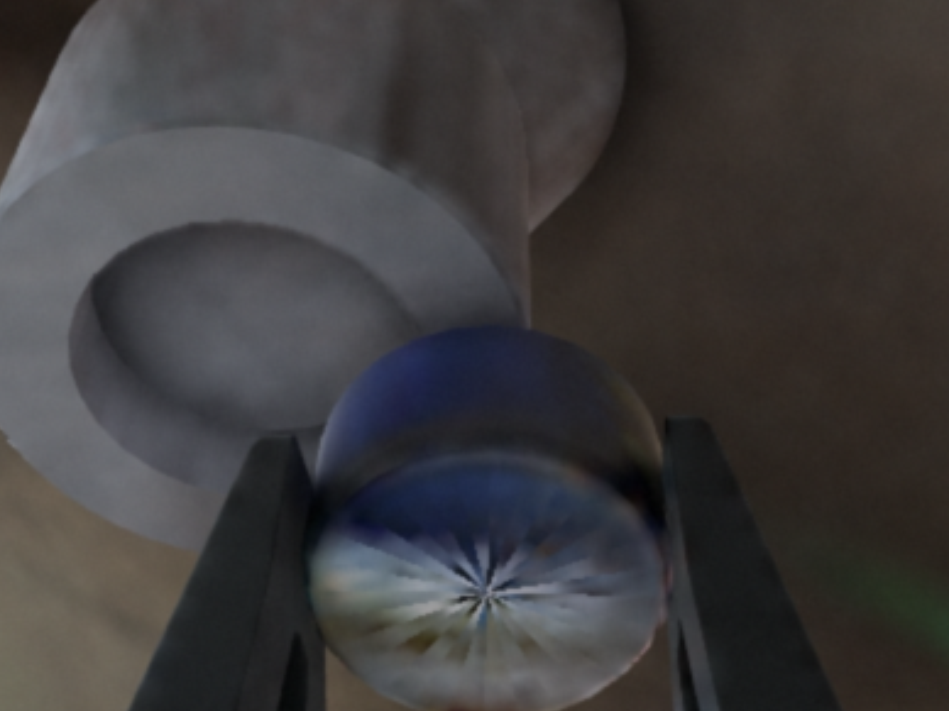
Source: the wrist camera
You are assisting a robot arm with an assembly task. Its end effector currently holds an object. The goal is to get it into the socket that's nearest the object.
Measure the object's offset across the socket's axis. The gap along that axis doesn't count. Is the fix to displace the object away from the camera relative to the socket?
No
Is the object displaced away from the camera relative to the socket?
Yes
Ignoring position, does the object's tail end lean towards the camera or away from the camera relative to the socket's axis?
towards
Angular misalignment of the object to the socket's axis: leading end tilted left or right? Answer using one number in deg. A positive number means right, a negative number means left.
1
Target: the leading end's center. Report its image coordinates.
[490, 474]
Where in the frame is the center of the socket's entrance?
[248, 369]
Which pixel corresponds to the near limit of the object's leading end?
[513, 326]
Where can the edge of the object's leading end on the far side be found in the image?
[469, 605]
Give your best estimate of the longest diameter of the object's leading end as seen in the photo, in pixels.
341 px
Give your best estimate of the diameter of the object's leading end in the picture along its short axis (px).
278 px
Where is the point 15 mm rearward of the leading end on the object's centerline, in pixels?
[488, 583]
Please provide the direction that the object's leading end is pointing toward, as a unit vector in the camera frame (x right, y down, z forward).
[0.00, -0.56, 0.83]
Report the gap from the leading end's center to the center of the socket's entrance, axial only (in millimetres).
6 mm
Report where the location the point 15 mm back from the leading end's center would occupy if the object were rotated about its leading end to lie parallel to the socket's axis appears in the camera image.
[488, 602]
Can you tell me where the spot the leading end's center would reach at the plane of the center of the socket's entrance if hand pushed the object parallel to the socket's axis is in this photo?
[490, 426]
